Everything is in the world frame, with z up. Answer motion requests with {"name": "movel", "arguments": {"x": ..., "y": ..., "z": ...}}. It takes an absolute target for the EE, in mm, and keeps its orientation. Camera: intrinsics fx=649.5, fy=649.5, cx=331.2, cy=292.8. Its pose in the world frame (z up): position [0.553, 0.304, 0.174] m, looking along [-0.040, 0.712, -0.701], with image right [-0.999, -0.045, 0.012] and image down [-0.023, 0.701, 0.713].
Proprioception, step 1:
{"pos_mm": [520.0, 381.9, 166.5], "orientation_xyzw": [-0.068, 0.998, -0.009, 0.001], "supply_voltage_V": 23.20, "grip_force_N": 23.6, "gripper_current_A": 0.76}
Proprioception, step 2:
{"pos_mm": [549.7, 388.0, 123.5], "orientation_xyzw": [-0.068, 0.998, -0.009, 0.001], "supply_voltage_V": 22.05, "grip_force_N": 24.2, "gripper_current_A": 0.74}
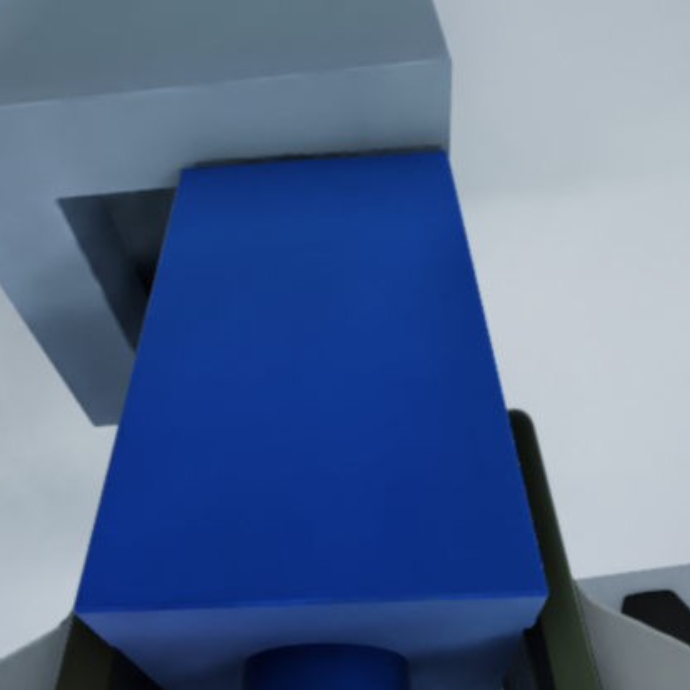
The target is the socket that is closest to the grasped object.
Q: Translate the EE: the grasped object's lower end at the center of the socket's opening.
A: {"name": "movel", "arguments": {"x": 569.0, "y": 399.3, "z": 121.6}}
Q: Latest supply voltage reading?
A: 22.05 V
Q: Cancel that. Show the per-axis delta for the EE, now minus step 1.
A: [29.7, 6.1, -43.0]
